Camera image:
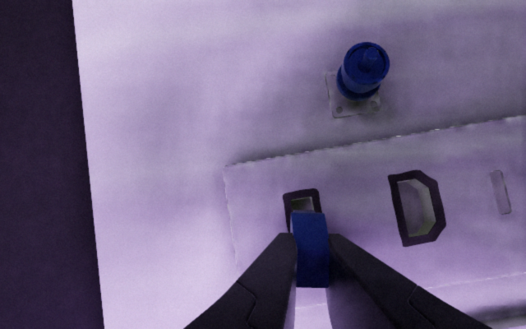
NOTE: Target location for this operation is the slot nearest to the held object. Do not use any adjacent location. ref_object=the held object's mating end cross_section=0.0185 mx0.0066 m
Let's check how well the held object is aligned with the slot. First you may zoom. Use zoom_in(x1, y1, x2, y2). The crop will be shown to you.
zoom_in(250, 170, 390, 310)
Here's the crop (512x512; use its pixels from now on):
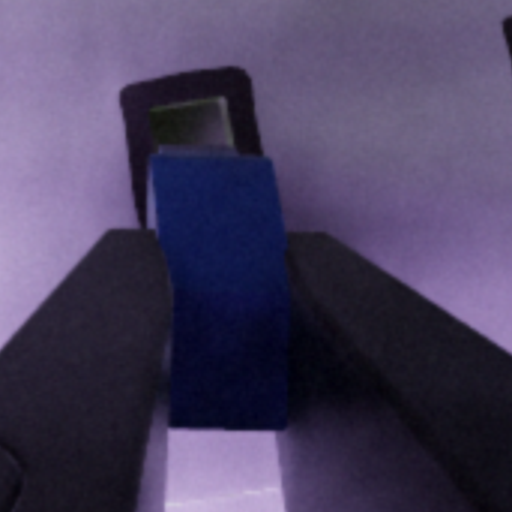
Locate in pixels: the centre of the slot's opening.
(204, 207)
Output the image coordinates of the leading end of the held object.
(194, 250)
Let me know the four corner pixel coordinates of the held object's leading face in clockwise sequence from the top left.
(159, 144), (236, 146), (229, 355), (154, 354)
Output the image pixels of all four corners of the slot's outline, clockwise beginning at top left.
(146, 107), (226, 94), (265, 309), (182, 322)
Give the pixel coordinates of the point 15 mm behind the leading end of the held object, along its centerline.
(212, 308)
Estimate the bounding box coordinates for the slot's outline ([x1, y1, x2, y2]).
[146, 94, 265, 322]
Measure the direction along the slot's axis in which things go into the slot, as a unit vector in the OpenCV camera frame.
[0.06, 0.13, 0.99]
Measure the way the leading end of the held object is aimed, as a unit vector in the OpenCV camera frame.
[0.01, -0.10, 0.99]
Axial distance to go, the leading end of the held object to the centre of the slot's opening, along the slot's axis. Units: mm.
Can't tell exactly from nearly end-on: probably 0 to 14 mm. A side view would settle it.
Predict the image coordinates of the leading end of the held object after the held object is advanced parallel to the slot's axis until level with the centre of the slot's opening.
(192, 247)
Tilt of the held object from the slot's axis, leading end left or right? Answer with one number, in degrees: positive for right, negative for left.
-2.6
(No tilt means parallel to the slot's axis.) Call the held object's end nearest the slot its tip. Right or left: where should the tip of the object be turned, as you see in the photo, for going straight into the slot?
right
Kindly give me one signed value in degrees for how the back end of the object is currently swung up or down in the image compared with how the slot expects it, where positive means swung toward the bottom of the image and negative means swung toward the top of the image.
+13.6°
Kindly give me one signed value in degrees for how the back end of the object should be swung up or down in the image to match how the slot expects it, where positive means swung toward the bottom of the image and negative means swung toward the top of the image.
-13.6°
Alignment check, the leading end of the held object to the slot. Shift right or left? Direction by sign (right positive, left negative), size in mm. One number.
1
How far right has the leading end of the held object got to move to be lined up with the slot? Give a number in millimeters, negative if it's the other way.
1
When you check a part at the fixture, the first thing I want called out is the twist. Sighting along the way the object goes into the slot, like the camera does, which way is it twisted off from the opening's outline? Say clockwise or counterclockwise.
clockwise
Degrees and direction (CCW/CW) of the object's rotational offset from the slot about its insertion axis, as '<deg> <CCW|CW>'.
10.7 CW
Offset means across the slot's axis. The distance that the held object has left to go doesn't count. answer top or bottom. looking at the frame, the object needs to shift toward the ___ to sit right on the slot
top
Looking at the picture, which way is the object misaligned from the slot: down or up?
Down
